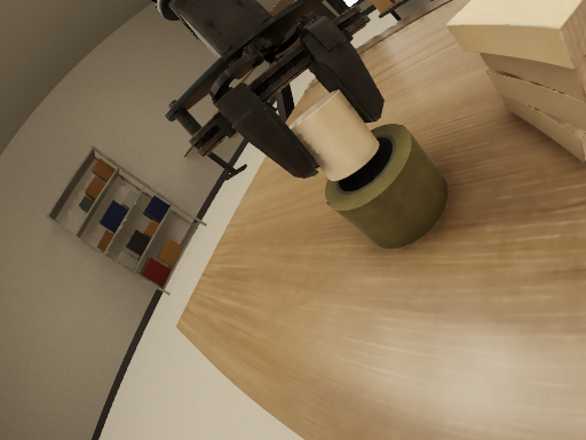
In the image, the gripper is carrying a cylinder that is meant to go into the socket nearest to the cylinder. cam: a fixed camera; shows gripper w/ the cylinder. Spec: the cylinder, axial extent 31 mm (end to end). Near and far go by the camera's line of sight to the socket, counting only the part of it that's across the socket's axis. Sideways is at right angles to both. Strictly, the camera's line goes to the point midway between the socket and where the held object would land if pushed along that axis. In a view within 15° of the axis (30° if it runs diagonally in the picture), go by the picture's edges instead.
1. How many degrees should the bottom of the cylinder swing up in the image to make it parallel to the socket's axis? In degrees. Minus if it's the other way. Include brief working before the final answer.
Bottom at (353, 160)
30 mm back along its center line: (313, 110)
If it were straight, that would be at (308, 118)
The difference has a component of 9.5 px up in the image
At about 2.26 px/mm, that's 9.5 / 2.26 = 4.2 mm
Its tail end leans asin(4.2 / 30) = 8° that way, so its bottom points down in the image
So: 8

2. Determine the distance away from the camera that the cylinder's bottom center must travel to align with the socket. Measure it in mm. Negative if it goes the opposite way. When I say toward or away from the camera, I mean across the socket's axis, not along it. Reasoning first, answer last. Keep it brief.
Bottom at (353, 160), socket at (364, 163)
Gap along the axis ≈ 4.2 mm
Pushed straight in, it lands at (359, 166)
Its miss has a component of 1.3 px farther from the camera
Scale that way ≈ 1.02 px/mm
Offset = 1.3 / 1.02 = 1.3 mm
So: -1.3

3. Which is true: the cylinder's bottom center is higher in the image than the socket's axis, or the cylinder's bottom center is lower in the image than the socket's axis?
lower

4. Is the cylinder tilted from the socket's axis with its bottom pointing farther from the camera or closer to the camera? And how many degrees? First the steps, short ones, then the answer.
If it were straight, the cylinder would be seen about 63° from end-on
It's seen about 72° from end-on
Its tail end leans 72 - 63 = 9° farther from the camera, so its bottom points closer to the camera
So: closer, 9°

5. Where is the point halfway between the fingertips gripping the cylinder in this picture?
(343, 147)

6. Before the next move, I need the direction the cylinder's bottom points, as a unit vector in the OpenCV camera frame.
[0.64, 0.69, 0.33]
